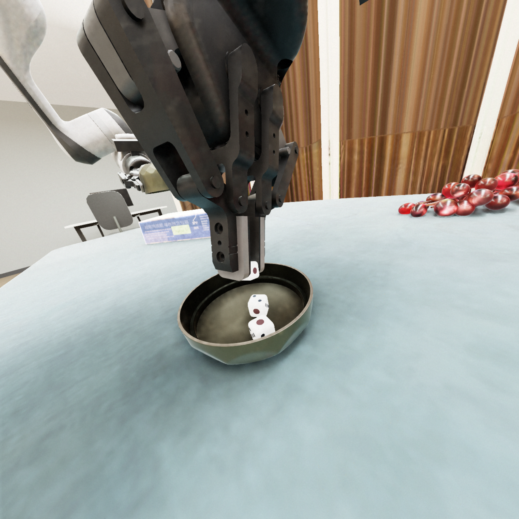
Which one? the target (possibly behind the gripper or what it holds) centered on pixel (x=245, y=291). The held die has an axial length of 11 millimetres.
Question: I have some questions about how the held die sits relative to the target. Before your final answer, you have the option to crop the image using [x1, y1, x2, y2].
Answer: [140, 170, 370, 400]
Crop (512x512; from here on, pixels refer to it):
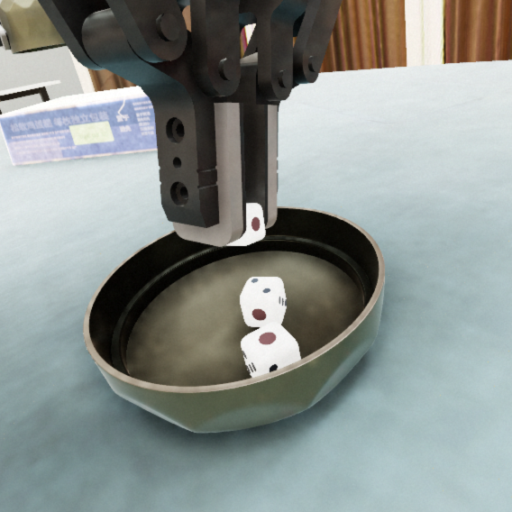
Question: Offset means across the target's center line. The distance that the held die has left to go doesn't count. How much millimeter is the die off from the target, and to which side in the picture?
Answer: 4 mm to the right
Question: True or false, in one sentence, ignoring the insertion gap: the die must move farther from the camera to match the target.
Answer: False, it must not move farther from the camera.
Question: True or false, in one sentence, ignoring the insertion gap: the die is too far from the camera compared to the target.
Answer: True, it is too far from the camera.
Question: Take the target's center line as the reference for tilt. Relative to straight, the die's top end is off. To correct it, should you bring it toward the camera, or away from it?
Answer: toward
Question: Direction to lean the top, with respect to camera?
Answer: Toward the camera.
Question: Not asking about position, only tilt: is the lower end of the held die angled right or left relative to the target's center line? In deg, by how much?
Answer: 5 degrees left
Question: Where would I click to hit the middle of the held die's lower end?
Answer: (243, 242)
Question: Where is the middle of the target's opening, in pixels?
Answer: (233, 269)
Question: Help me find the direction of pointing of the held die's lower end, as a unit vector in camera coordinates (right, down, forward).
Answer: [0.13, 0.99, 0.11]
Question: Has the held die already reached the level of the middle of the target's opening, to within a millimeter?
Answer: No
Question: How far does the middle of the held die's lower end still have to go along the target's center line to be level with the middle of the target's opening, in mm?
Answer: 5 mm
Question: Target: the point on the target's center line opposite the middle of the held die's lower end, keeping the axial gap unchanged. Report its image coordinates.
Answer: (230, 254)
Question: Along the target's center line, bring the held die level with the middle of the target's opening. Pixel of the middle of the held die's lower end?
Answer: (246, 257)
